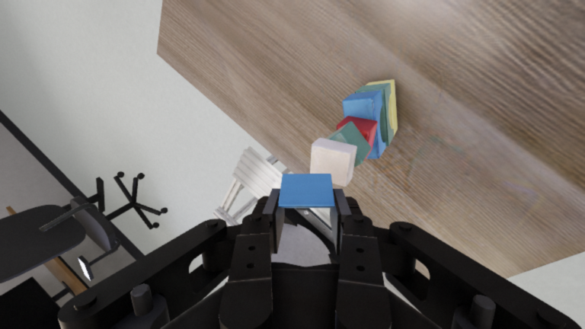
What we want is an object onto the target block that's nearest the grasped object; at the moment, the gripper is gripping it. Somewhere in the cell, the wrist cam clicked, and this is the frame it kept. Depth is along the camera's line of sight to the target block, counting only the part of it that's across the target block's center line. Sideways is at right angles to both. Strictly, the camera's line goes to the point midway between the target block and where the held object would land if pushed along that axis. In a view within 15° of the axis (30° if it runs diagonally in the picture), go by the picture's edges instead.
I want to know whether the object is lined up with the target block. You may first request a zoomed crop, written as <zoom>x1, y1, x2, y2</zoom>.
<zoom>260, 110, 390, 240</zoom>
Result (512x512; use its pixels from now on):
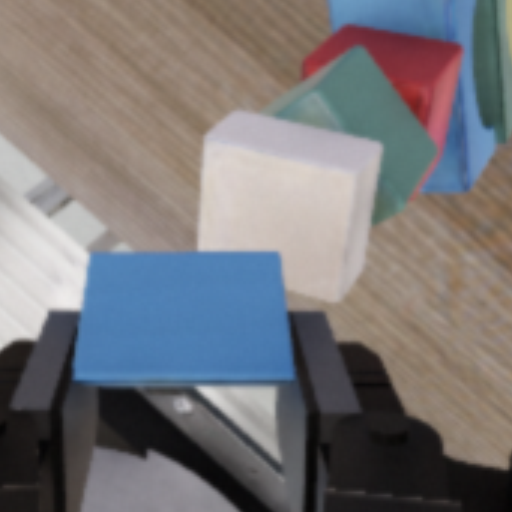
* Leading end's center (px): (186, 317)
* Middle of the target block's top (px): (270, 221)
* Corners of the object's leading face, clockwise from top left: (89, 247), (281, 246), (275, 382), (101, 382)
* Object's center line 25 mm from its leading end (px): (184, 430)
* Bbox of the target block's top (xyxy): [194, 134, 358, 308]
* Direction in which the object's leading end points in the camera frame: [0.06, -0.56, 0.83]
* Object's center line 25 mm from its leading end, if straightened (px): (108, 406)

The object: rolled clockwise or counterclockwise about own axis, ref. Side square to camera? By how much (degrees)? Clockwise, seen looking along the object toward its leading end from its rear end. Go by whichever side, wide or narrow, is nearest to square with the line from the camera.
Counterclockwise, 2 deg

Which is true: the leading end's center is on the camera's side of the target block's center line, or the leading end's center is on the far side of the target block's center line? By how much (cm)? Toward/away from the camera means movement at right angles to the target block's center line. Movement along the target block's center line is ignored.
0.0 cm

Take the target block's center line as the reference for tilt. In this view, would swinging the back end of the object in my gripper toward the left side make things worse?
No

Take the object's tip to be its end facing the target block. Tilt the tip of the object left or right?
Right
